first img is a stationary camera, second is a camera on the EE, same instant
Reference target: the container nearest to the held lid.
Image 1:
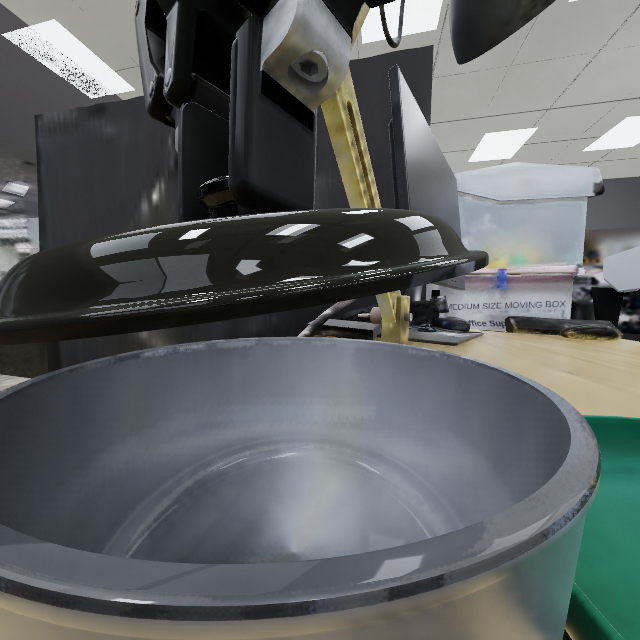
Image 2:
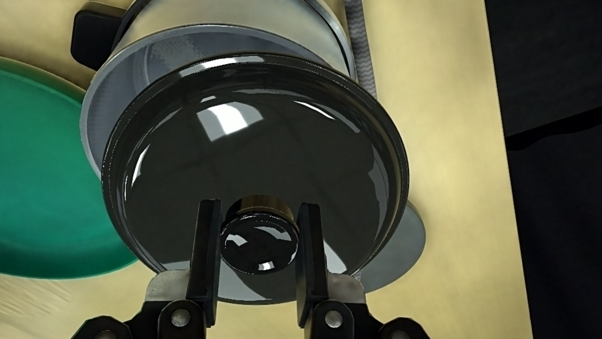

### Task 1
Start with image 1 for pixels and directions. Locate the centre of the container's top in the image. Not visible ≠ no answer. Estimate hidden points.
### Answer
x=295, y=364
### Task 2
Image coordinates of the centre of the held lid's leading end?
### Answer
x=265, y=283
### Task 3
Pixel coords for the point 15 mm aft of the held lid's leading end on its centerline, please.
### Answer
x=257, y=235
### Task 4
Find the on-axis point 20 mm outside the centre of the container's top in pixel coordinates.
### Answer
x=295, y=296
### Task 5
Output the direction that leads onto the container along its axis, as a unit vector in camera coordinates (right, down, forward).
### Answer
[-0.02, 1.00, 0.07]
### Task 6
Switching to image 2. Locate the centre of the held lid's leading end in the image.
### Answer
x=259, y=198
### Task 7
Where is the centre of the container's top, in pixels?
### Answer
x=228, y=156
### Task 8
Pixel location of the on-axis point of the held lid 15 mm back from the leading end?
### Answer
x=259, y=222
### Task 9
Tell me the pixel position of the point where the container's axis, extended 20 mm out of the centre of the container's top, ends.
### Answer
x=224, y=189
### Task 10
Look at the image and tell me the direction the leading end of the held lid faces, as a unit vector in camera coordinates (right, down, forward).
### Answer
[-0.07, -0.54, 0.84]
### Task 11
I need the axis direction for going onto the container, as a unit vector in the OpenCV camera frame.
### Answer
[-0.04, -0.70, 0.71]
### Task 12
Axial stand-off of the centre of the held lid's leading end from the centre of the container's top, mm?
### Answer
24 mm
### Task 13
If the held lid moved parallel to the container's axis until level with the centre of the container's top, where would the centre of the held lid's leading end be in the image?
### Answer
x=261, y=157
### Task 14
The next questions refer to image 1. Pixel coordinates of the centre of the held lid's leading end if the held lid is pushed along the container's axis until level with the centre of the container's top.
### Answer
x=265, y=357
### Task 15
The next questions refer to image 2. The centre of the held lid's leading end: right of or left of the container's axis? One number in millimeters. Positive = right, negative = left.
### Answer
14
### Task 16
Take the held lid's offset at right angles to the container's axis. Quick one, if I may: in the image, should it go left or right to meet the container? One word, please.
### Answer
left
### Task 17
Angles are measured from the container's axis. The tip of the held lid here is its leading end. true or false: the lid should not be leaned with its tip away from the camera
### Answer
true
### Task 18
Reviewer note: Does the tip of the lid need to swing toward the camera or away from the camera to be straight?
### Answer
The tip needs to swing 12° toward the camera.
